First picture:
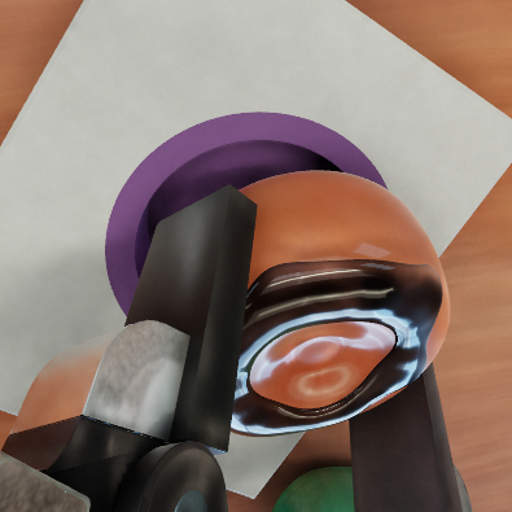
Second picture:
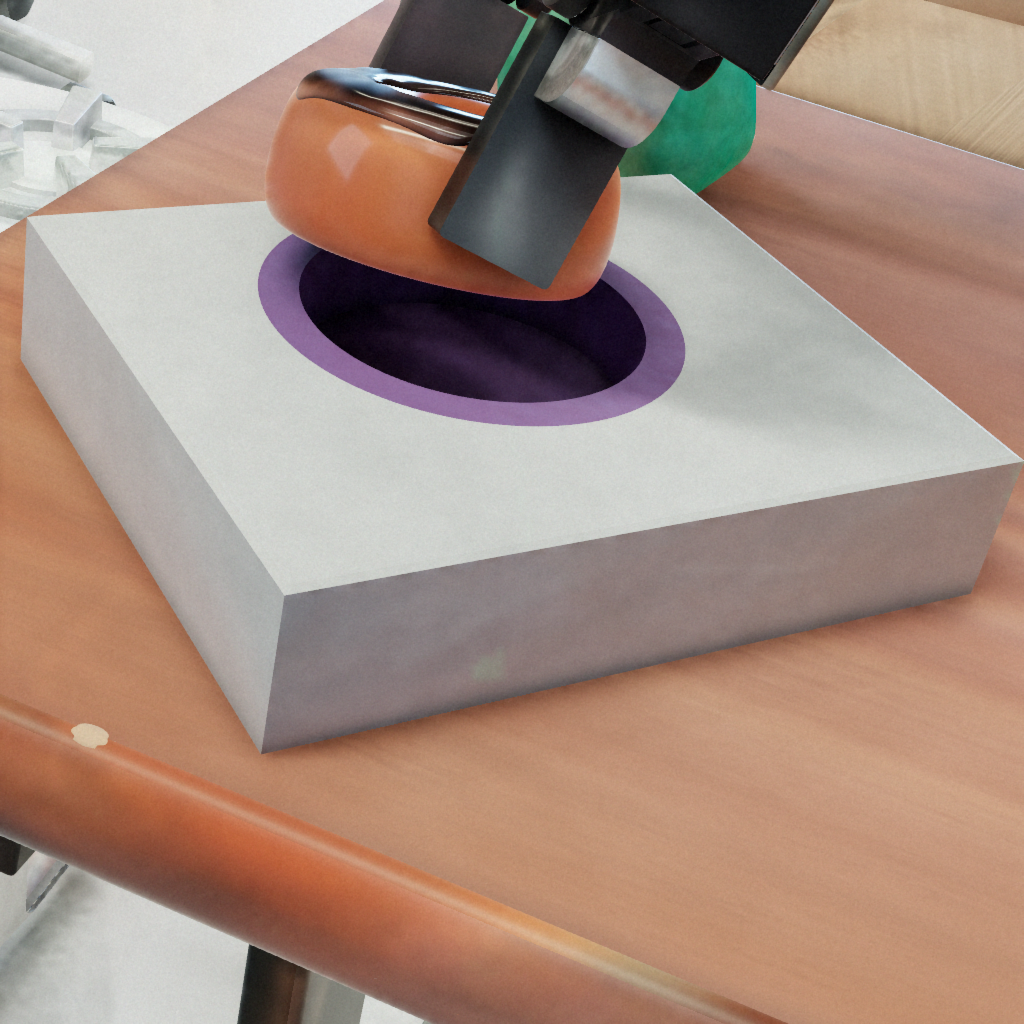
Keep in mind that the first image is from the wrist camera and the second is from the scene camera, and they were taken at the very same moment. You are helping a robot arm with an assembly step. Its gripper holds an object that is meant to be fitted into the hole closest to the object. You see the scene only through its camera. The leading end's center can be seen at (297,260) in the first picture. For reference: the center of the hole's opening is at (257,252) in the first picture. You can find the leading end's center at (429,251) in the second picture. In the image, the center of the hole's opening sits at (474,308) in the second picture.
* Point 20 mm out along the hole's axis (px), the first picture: (261,305)
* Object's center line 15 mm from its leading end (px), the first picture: (310,317)
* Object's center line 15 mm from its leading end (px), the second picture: (449,167)
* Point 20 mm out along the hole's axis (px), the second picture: (494,205)
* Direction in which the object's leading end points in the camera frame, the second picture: [-0.25, 0.92, 0.30]
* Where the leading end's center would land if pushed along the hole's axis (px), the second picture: (421,294)
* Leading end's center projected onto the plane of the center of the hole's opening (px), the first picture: (292,241)
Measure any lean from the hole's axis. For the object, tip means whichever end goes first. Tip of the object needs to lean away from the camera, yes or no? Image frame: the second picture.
Yes
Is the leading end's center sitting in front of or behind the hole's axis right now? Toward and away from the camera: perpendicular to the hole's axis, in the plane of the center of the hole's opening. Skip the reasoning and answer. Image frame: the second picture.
Behind
